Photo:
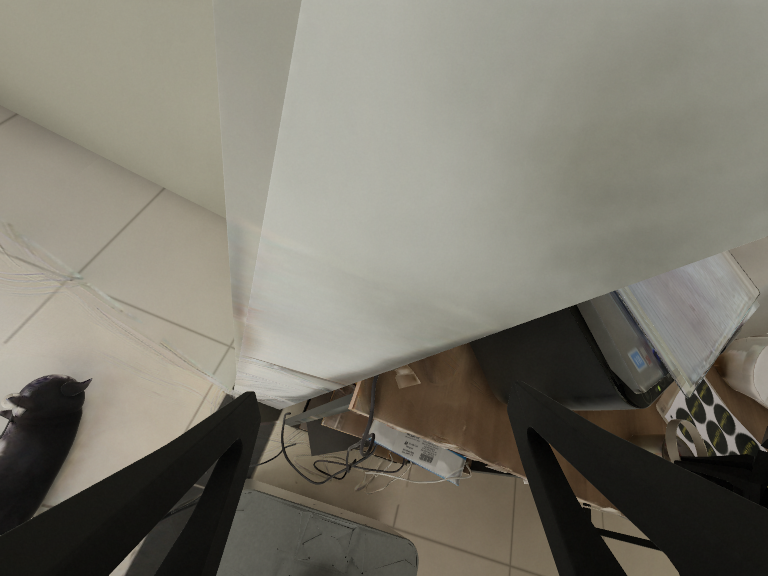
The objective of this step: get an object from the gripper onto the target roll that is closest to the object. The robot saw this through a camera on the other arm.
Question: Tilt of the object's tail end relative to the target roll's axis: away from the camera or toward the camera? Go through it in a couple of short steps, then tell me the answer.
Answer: If it were straight, the object would be seen about 64° from end-on
It's seen about 66° from end-on
Its tail end leans 66 - 64 = 2° away from the camera, so its leading end points toward the camera
=> away
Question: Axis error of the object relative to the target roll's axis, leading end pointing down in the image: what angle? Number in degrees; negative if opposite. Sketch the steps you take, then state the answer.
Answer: Leading end at (682, 449)
10 mm back along its center line: (690, 450)
If it were straight, that would be at (690, 449)
The difference has a component of 0.7 px down in the image
At about 0.79 px/mm, that's 0.7 / 0.79 = 0.9 mm
Its tail end leans asin(0.9 / 10) = 5° that way, so its leading end points up in the image
=> -5
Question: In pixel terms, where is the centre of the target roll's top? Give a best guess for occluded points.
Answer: (682, 466)
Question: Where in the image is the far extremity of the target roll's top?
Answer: (699, 467)
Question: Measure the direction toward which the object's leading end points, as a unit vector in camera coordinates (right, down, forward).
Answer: [-0.43, 0.30, 0.85]
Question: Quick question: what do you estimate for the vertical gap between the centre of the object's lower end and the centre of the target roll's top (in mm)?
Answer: 5.0 mm
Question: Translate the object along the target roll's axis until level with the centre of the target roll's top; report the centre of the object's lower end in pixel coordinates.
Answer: (678, 449)
